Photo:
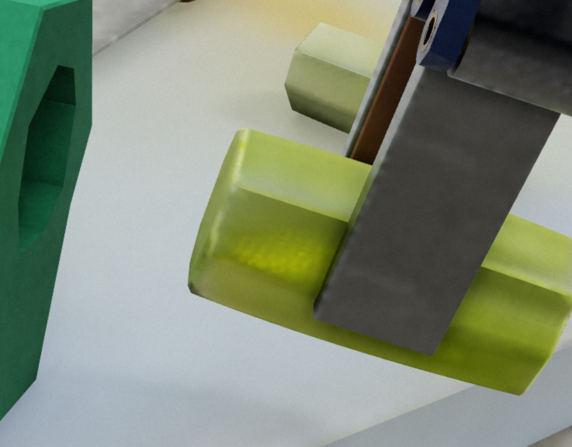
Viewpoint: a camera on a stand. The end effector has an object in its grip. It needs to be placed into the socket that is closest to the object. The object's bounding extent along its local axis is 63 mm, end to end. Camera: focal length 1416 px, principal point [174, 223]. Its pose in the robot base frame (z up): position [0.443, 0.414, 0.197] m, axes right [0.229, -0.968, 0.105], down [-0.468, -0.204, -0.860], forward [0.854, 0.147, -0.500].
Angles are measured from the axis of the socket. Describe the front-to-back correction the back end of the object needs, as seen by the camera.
Leaning toward the camera

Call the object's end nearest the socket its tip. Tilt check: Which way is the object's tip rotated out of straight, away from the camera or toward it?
The tip is rotated 11.7° toward the camera.

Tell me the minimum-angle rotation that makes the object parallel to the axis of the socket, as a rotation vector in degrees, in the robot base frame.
[-12, 0, -6]

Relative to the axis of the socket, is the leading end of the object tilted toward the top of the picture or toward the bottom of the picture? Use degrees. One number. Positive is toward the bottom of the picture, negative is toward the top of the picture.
-7.7

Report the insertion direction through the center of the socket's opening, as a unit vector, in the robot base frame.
[0.00, 1.00, 0.00]

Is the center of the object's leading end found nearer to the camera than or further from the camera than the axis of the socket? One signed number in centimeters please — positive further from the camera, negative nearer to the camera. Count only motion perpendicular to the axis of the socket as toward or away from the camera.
0.15

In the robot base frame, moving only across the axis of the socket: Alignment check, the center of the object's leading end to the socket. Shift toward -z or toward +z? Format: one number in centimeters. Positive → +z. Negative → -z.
0.27

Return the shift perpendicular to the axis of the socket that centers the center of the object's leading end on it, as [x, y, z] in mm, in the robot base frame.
[-0.2, 0.0, 2.7]

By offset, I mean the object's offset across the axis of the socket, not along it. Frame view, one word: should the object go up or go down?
up
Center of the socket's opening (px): [48, 154]
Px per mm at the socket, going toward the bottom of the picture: 5.5
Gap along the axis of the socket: 3.11 cm
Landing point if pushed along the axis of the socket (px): [47, 167]
